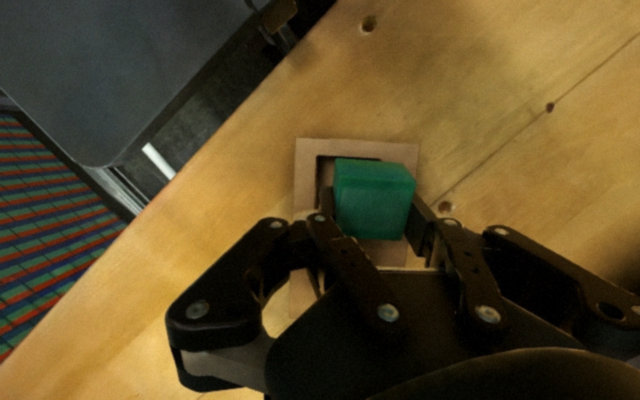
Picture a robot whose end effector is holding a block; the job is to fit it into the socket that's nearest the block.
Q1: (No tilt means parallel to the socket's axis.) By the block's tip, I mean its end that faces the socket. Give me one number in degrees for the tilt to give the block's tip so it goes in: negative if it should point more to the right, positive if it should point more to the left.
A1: -5°

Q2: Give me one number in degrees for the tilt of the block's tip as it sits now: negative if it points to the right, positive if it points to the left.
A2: +5°
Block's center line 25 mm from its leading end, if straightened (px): [368, 197]

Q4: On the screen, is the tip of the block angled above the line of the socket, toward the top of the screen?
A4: Yes

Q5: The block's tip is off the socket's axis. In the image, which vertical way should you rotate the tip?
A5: Down
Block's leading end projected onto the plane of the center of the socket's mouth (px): [363, 186]

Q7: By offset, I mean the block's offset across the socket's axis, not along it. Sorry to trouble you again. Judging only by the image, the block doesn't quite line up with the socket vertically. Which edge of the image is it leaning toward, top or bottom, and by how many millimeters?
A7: Top, 1.1 mm

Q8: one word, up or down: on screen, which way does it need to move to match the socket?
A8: down
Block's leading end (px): [364, 188]

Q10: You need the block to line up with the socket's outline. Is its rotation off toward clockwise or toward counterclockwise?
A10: It's off toward clockwise.

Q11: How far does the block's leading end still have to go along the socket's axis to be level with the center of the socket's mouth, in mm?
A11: Hard to tell when looking along the axis: probably 2 to 22 mm. A look from the side would settle it.
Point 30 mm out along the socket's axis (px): [348, 196]
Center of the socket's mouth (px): [346, 187]
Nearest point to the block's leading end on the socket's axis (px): [347, 190]

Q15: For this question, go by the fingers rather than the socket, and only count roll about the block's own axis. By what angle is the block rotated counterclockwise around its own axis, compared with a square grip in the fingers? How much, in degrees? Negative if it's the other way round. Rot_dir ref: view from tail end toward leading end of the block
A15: -2
